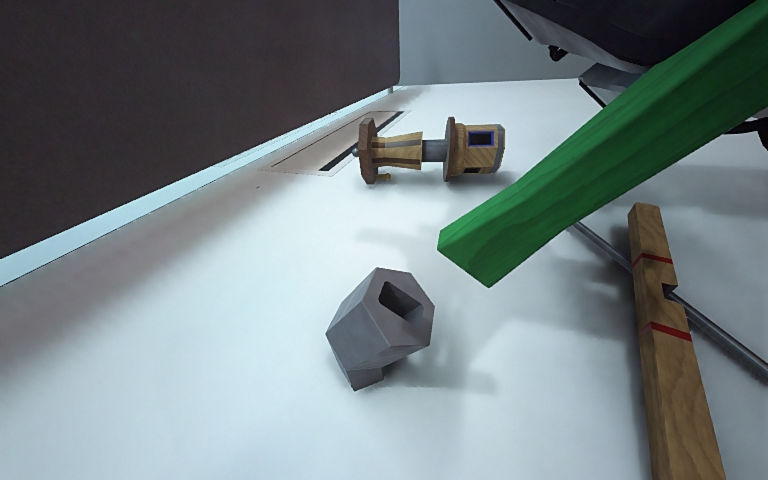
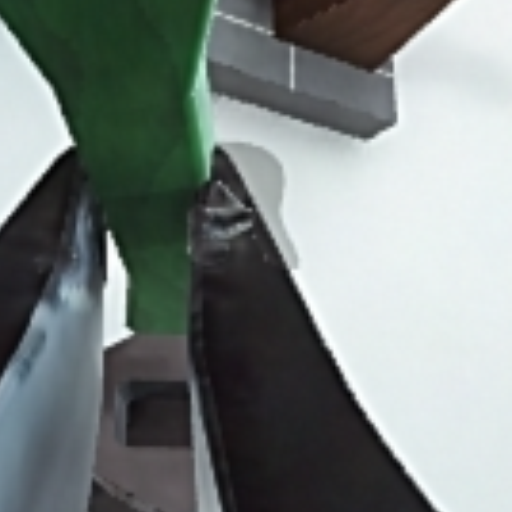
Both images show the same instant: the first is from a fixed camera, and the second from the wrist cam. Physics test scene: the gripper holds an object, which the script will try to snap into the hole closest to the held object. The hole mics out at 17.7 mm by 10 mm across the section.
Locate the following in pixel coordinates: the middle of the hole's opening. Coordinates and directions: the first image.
(402, 303)
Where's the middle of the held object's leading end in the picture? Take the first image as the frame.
(462, 260)
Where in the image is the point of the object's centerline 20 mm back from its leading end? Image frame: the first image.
(545, 200)
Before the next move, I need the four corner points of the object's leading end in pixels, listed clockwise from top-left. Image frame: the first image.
(437, 230), (486, 268), (488, 292), (433, 251)
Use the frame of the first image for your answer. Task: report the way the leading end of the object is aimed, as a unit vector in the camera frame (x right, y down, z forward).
[-0.53, 0.58, 0.62]
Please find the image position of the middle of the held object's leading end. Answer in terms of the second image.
(193, 304)
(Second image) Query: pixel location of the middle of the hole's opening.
(178, 414)
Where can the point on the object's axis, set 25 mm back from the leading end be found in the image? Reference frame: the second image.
(175, 239)
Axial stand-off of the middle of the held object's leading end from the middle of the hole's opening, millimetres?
33.0 mm
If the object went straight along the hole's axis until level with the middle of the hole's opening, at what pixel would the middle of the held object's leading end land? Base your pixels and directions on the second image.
(209, 366)
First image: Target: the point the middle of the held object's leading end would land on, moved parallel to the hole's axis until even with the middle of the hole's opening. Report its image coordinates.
(386, 314)
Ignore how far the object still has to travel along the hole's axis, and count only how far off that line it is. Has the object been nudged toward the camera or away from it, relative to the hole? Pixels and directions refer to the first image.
Toward it
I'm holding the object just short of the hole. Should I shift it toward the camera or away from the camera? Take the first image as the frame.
I should shift it away from the camera.
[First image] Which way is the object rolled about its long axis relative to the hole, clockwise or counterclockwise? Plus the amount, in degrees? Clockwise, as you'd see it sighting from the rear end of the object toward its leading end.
1° clockwise
